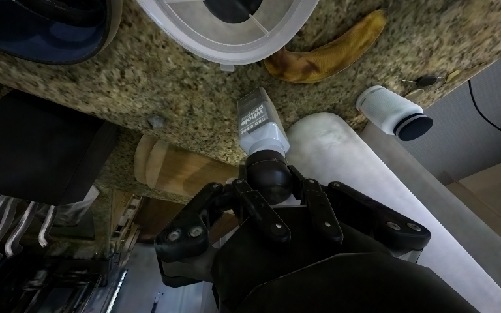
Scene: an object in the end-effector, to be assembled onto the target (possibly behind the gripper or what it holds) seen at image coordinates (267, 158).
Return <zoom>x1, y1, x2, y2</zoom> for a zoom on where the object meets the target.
<zoom>220, 120, 320, 220</zoom>
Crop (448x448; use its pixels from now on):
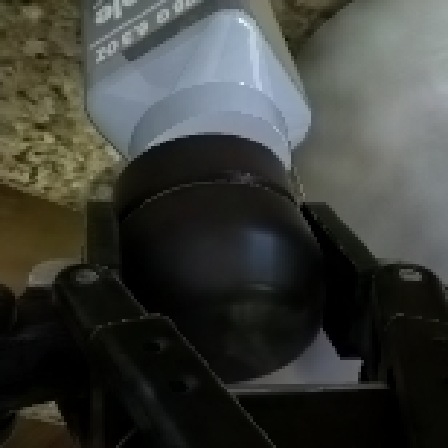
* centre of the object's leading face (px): [200, 196]
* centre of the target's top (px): [213, 174]
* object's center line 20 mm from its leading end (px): [210, 259]
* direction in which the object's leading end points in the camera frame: [-0.06, -0.73, 0.68]
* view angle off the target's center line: 47 deg
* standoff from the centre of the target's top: 3.6 mm
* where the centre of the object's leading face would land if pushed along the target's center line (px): [198, 186]
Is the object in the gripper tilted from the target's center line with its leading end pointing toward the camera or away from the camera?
toward
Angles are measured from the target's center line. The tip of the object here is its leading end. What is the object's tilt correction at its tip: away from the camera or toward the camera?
The tip needs 2° away from the camera.
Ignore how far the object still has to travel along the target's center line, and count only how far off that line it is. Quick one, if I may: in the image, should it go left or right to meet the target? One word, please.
right
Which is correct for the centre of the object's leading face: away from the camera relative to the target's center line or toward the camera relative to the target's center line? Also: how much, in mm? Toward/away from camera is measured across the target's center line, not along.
3.2 mm away
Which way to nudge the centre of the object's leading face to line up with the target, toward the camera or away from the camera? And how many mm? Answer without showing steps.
3.2 mm toward
